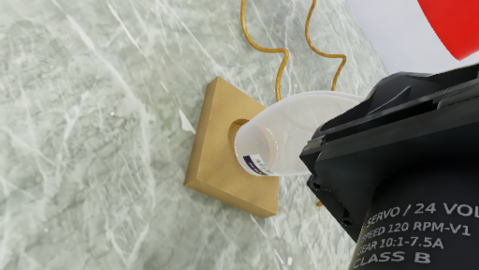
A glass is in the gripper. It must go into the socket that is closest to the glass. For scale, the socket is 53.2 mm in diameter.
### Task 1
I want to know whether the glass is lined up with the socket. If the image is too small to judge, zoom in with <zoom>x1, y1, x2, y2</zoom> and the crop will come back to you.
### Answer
<zoom>170, 80, 320, 230</zoom>
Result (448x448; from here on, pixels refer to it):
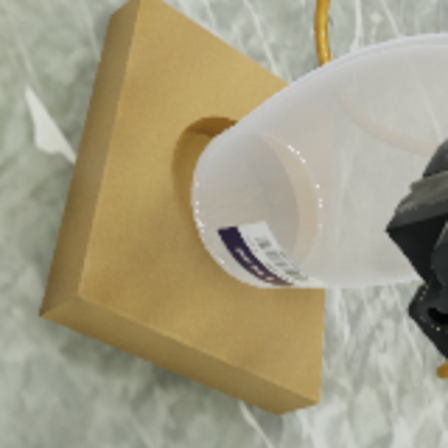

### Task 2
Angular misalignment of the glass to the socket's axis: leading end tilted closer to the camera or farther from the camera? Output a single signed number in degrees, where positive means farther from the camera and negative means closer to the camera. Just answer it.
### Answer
10

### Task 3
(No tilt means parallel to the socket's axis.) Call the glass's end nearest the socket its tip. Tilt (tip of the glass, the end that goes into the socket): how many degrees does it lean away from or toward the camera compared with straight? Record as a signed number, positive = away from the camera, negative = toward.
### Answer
10°

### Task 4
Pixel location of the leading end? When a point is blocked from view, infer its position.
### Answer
[259, 206]

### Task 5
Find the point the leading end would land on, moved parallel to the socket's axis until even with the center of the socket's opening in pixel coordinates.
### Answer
[226, 222]

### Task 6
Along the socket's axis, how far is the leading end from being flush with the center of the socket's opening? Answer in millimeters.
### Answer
15 mm

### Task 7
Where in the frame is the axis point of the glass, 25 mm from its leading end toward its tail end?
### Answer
[314, 187]

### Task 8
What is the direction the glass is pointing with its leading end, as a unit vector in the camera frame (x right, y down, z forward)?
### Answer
[-0.56, 0.24, 0.80]

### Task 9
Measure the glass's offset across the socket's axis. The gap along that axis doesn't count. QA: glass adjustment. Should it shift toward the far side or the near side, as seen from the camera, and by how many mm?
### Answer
Far side, 11 mm

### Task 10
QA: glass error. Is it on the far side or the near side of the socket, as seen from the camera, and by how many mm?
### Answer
Near side, 11 mm

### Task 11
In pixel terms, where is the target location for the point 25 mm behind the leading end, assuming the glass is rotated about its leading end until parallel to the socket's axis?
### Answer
[319, 175]

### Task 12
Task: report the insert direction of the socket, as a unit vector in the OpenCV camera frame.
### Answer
[-0.64, 0.37, 0.68]

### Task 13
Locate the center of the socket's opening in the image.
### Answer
[238, 193]

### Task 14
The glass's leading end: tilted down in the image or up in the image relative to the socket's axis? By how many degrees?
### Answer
5° up
